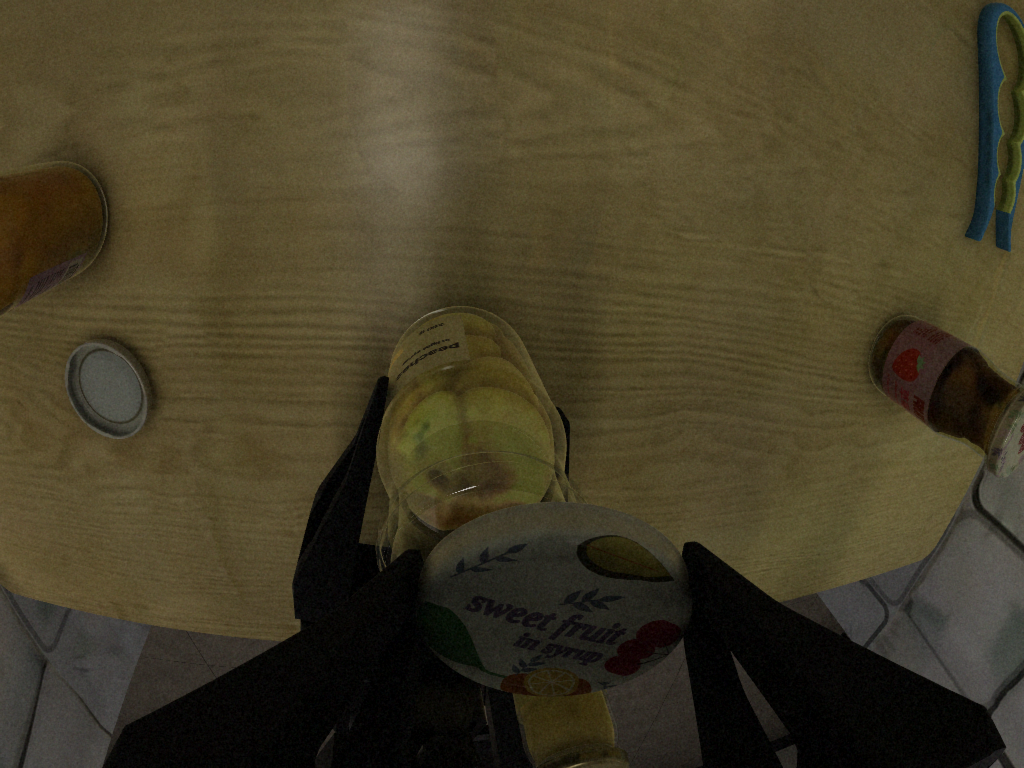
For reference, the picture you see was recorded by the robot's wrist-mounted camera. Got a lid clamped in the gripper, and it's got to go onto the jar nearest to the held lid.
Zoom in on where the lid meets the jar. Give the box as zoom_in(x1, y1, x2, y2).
zoom_in(270, 278, 760, 768)
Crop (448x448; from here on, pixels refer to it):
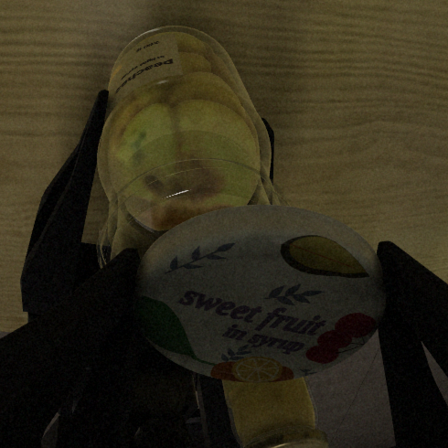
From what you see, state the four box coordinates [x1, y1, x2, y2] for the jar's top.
[101, 188, 301, 326]
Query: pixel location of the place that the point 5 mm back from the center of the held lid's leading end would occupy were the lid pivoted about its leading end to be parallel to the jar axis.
(264, 312)
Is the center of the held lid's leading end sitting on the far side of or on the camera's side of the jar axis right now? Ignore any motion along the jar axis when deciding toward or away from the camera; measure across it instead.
Camera's side
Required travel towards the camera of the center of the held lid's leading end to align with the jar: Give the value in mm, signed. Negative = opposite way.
-1.3
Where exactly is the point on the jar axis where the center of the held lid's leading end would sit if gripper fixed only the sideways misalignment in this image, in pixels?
(210, 311)
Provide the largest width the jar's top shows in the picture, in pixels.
202 px
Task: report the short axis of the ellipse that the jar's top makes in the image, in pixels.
138 px
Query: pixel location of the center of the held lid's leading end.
(259, 297)
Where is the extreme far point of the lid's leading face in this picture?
(269, 360)
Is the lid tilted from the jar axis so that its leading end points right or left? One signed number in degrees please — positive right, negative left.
12
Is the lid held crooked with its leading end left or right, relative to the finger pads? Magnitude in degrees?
Right, 1°
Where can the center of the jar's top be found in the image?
(202, 267)
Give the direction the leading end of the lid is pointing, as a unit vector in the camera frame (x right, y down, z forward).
[0.05, -0.44, 0.90]
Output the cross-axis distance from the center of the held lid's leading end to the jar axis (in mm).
12.4 mm
